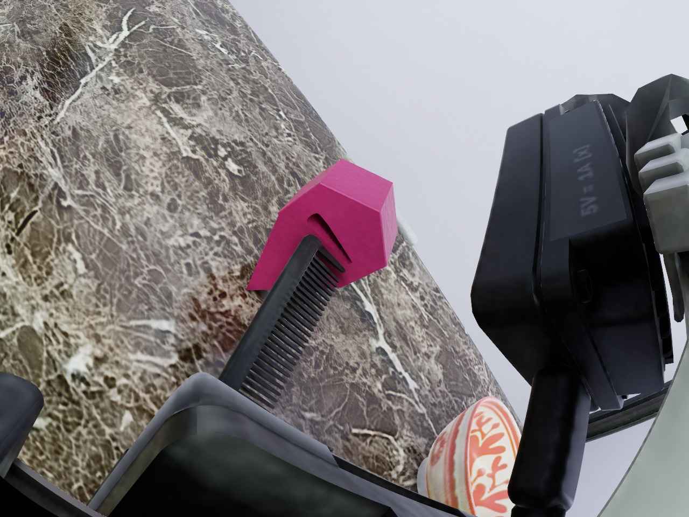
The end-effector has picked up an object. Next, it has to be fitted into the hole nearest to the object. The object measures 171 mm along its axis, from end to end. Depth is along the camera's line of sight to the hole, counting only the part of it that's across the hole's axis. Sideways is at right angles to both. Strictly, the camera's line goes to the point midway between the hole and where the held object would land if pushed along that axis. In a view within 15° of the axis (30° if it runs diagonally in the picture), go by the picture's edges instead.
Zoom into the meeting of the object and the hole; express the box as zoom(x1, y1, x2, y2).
zoom(130, 140, 450, 460)
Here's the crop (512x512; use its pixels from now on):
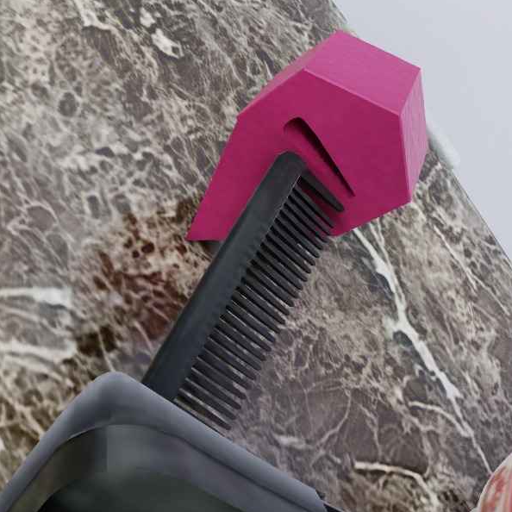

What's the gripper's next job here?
Tilt the object's rear end 13.4° nearer to the camera, pivoting on its leading end. Move the object 0.002 m nearer to the camera. Then push it straight in.

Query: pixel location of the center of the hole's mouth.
[321, 159]

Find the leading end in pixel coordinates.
[315, 179]

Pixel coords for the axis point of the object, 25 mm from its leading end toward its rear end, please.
[278, 248]

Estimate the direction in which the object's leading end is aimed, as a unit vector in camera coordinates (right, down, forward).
[0.35, -0.71, 0.62]

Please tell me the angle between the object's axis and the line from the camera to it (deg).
52.2

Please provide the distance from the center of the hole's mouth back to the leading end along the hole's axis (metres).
0.007

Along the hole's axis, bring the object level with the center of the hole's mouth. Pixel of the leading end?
[323, 165]
